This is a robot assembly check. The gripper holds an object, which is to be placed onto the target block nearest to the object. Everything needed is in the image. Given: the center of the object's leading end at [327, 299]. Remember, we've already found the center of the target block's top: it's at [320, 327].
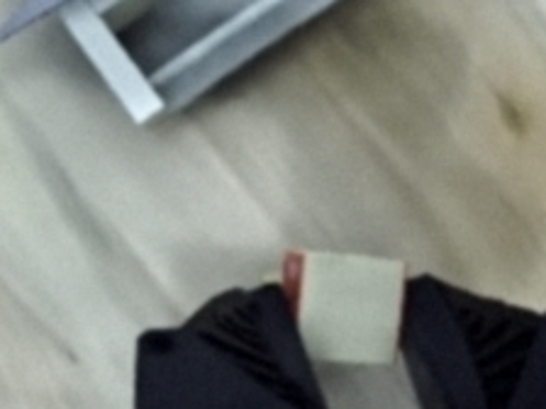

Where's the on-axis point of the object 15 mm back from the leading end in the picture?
[338, 304]
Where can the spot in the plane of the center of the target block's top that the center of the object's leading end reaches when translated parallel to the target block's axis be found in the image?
[325, 298]
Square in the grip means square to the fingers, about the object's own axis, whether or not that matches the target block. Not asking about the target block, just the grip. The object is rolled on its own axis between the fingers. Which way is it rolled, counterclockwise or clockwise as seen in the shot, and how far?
Clockwise, 6°
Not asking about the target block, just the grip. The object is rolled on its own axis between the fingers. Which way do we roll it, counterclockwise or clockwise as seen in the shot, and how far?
Counterclockwise, 6°
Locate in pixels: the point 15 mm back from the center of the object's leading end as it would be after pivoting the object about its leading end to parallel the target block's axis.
[336, 308]
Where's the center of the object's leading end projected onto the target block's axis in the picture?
[321, 329]
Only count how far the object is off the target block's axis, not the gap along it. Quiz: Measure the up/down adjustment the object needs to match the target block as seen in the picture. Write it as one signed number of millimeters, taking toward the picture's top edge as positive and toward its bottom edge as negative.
-9.5 mm
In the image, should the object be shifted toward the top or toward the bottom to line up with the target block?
Toward the bottom
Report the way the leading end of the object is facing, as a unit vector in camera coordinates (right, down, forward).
[-0.08, 0.01, 1.00]
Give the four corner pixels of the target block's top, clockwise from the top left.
[273, 283], [367, 281], [365, 368], [273, 372]
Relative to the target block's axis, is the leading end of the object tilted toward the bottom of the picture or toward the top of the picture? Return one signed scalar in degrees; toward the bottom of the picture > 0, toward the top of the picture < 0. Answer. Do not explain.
4
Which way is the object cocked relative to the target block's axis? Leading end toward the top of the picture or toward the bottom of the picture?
down
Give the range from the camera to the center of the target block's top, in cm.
22.2 cm
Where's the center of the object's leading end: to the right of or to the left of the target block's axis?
right
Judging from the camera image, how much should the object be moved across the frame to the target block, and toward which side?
1.6 mm toward the left
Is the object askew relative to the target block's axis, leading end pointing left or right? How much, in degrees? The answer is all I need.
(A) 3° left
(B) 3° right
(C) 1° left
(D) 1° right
A
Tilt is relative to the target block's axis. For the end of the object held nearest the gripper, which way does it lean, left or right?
right
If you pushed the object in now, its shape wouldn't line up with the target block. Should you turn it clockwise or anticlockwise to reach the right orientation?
Turn it anticlockwise.
